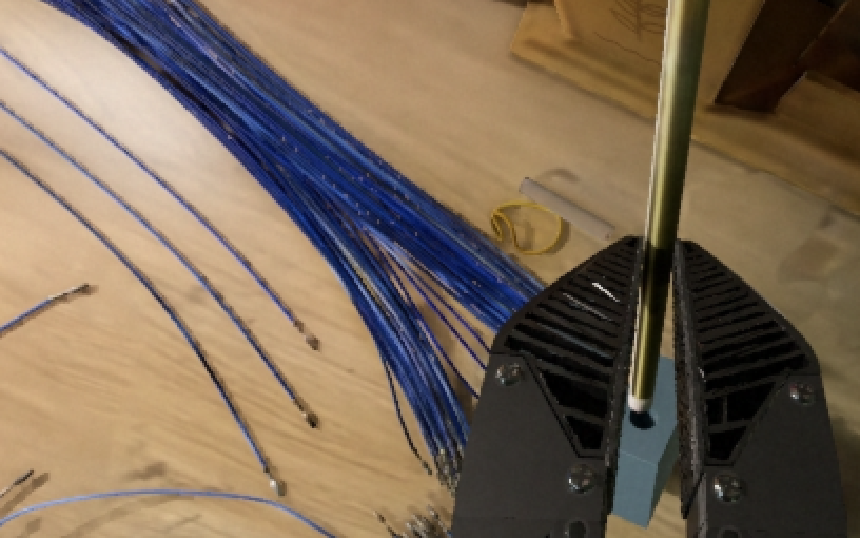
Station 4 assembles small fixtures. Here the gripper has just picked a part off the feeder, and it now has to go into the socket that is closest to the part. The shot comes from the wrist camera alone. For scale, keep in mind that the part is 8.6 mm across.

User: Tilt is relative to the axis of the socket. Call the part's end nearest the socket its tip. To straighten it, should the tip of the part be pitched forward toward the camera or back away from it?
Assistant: The tip should be pitched back away from the camera.

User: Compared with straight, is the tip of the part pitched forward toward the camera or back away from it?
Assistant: The tip is pitched forward toward the camera.
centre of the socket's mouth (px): (643, 417)
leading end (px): (640, 404)
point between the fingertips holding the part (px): (659, 246)
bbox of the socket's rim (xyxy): [629, 405, 658, 429]
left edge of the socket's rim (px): (629, 415)
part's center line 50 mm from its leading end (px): (654, 288)
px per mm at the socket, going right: 2.7
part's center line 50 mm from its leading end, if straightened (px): (653, 294)
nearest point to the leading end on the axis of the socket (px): (645, 401)
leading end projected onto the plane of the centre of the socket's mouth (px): (638, 420)
